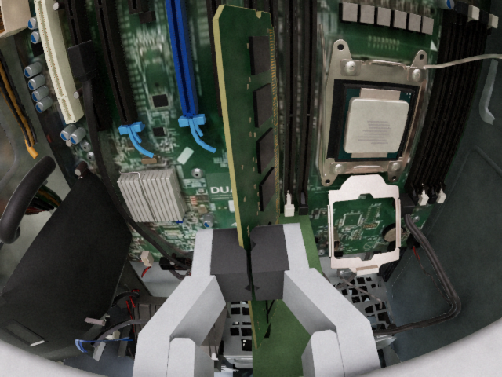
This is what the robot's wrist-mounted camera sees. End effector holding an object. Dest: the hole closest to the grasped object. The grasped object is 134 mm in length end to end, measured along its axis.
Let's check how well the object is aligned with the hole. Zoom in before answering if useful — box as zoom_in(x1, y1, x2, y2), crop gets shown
zoom_in(100, 87, 390, 377)
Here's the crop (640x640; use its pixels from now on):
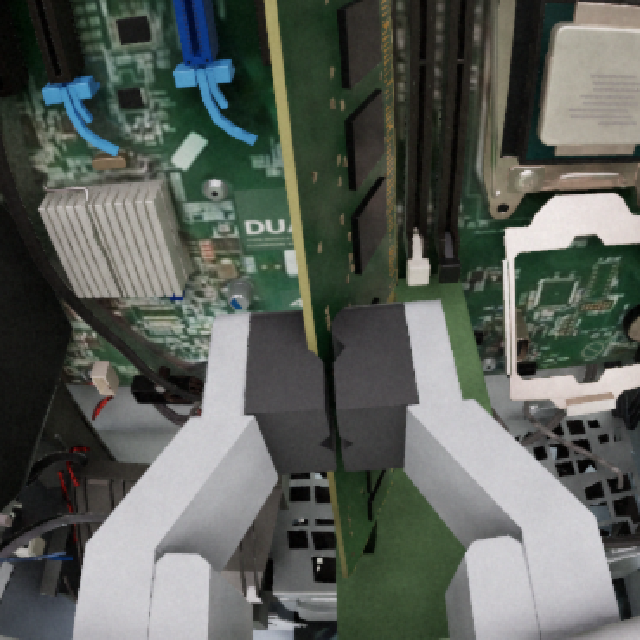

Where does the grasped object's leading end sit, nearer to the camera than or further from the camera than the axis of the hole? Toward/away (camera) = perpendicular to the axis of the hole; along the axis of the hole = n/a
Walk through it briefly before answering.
Leading end at (370, 527), hole at (364, 493)
Gap along the axis ≈ 13.5 mm
Pushed straight in, it lands at (370, 544)
Its miss has a component of 51.1 px nearer to the camera
Scale that way ≈ 3.43 px/mm
Offset = 51.1 / 3.43 = 14.9 mm
So: Nearer

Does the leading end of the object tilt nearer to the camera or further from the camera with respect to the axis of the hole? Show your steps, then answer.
If it were straight, the object would be seen about 20° from end-on
It's seen about 27° from end-on
Its rear end leans 27 - 20 = 7° further from the camera, so its leading end points nearer to the camera
So: Nearer

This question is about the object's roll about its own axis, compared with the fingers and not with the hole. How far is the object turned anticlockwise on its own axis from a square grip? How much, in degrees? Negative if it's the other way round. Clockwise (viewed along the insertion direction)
-24

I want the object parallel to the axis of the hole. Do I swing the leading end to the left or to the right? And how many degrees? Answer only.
Left, 1°

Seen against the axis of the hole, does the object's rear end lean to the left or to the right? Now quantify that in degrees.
Left, 1°
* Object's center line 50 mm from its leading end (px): (364, 396)
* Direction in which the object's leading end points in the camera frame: [0.07, 0.84, 0.54]
